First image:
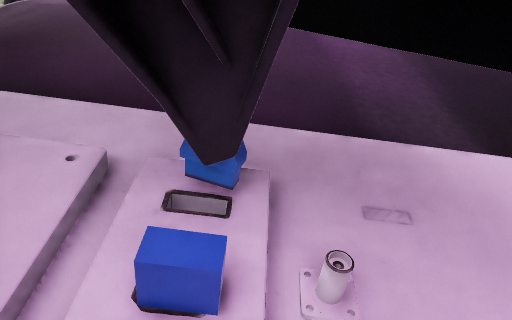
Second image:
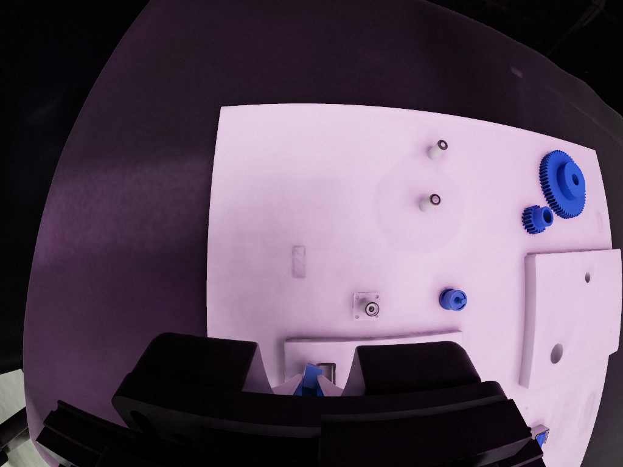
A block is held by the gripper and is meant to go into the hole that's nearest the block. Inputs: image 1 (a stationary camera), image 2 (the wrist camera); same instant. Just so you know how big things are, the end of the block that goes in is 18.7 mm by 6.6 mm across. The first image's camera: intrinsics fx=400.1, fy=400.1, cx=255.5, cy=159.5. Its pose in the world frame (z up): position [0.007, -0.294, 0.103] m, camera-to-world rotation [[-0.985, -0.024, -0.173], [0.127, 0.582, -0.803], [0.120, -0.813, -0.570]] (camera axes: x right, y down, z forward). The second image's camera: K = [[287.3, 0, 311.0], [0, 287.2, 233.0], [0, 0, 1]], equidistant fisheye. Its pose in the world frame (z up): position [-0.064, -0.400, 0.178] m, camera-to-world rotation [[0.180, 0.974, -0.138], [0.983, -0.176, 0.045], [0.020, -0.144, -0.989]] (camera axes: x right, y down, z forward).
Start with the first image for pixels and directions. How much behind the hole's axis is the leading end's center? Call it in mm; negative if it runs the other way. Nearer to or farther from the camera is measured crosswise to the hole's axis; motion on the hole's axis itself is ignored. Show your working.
The first image: leading end at [212, 178], hole at [197, 203]
The second image: leading end at [309, 378], hole at [325, 380]
Let g be the gap along the axis, d the offset away from the first image's camera, and s the offset to the right in the first image
s ≈ 4.5 mm
In the first image it looks 9.2 mm out along the axis: 0.75 g + 0.66 d - 0.01 s = 9.2
In the second image it looks -9.4 mm across the axis (right is positive): -1.0 d + 0.06 s = -9.4
Solving: g = 3.8 mm, d = 9.7 mm
Answer: +9.7

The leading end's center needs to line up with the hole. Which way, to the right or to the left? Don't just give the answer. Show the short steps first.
Leading end at [212, 178], hole at [197, 203]
Gap along the axis ≈ 3.8 mm
Pushed straight in, it lands at [211, 186]
Its miss has a component of 12.7 px to the right
Scale that way ≈ 2.8 px/mm
Offset = 12.7 / 2.8 = 4.5 mm
Answer: left

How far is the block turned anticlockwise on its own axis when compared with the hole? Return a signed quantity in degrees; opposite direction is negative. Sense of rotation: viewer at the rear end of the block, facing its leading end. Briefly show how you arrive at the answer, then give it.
Across its leading end, its midline runs from [188, 171] to [235, 185]
Matched to the hole, that would run from [186, 175] to [237, 181]
So it's rolled about 16° clockwise
Answer: -16

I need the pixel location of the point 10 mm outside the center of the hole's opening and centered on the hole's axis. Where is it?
[198, 180]

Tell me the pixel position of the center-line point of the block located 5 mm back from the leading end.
[212, 166]

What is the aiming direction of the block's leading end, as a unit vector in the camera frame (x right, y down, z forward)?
[-0.11, 0.83, 0.55]

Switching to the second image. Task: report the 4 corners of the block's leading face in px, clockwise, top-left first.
[308, 363], [318, 365], [310, 393], [299, 390]

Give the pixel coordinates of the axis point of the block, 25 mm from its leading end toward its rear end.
[308, 395]

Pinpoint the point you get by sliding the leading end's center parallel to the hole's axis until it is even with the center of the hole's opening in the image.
[309, 376]

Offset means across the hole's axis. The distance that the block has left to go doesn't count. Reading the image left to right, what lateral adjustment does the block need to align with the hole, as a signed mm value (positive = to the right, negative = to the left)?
+9.7 mm
